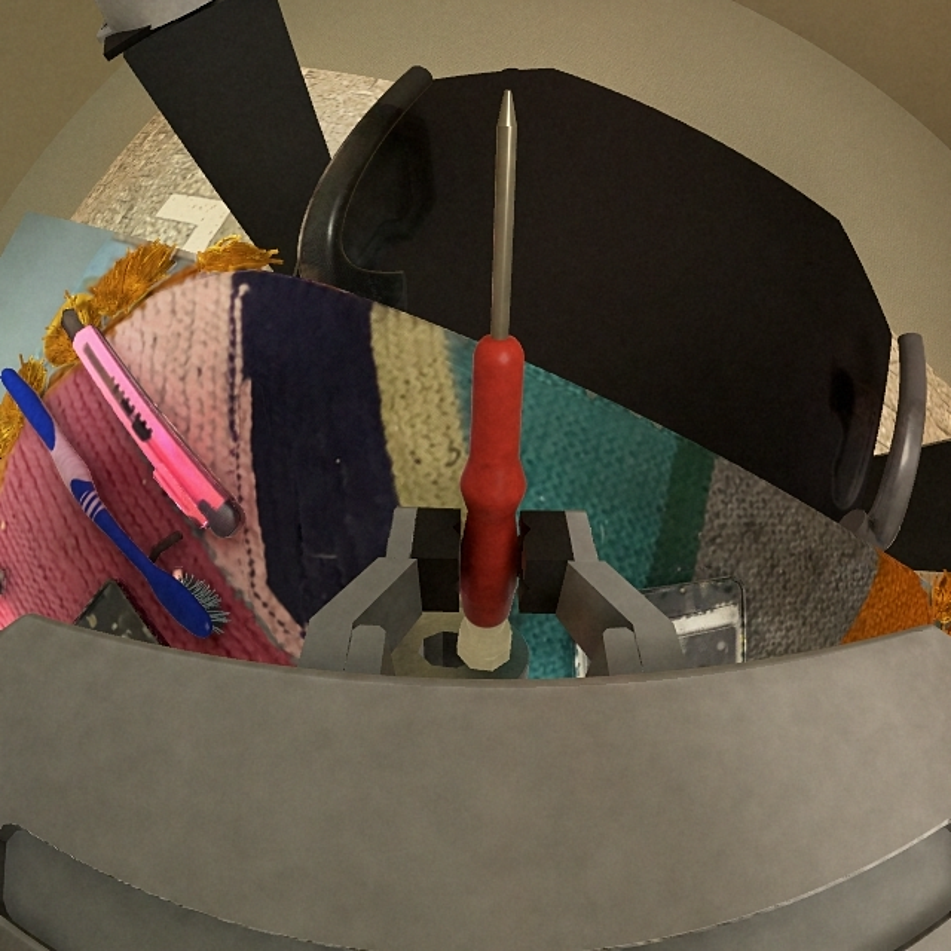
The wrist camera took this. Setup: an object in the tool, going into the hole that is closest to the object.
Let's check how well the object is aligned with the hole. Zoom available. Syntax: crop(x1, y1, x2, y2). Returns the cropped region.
crop(340, 400, 610, 670)
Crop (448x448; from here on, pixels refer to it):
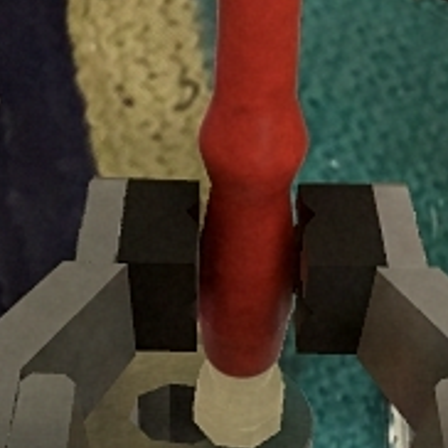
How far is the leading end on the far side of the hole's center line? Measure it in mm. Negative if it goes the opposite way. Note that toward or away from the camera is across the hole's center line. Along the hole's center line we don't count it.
-6.2
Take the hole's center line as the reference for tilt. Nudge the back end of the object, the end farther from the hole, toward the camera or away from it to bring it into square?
Away from it
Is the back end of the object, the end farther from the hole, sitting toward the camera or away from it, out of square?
Toward the camera
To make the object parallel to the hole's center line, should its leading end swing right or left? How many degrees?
0°
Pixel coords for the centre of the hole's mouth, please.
(180, 412)
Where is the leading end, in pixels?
(238, 413)
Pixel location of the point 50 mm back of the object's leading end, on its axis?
(249, 200)
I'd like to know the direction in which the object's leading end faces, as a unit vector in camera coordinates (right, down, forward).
[-0.02, 0.81, 0.59]
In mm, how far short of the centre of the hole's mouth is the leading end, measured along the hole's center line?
4.9 mm
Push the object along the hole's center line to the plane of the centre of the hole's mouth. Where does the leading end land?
(237, 434)
